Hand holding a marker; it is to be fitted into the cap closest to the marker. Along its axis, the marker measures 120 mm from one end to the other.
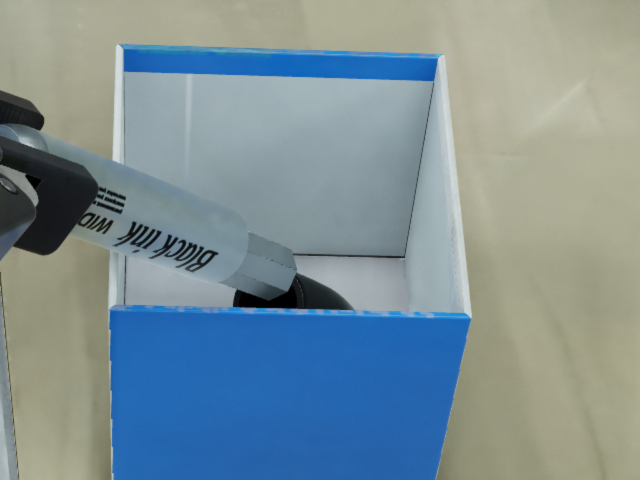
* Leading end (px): x=272, y=271
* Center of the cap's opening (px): x=267, y=304
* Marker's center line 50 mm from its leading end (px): x=165, y=231
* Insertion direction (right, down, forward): [0.42, 0.20, 0.88]
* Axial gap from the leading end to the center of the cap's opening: 0.004 m
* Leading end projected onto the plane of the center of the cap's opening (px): x=278, y=273
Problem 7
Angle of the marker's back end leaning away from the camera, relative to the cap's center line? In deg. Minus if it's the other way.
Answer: 6
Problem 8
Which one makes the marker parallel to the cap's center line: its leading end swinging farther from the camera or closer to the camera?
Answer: Farther
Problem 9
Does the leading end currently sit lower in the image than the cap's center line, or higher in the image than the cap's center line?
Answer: Higher
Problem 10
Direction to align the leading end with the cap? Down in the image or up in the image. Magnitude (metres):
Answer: Down, 0.009 m
